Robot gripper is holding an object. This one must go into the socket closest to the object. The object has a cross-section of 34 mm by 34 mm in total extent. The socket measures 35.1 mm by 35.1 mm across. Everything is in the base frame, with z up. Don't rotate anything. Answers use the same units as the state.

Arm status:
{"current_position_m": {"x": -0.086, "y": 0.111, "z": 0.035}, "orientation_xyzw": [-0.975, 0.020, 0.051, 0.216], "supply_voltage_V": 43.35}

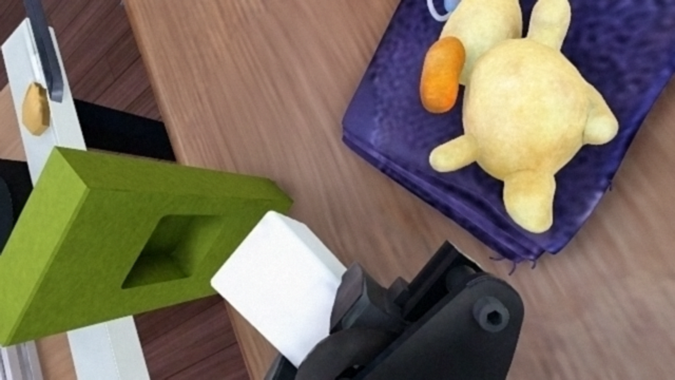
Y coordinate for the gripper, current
0.111
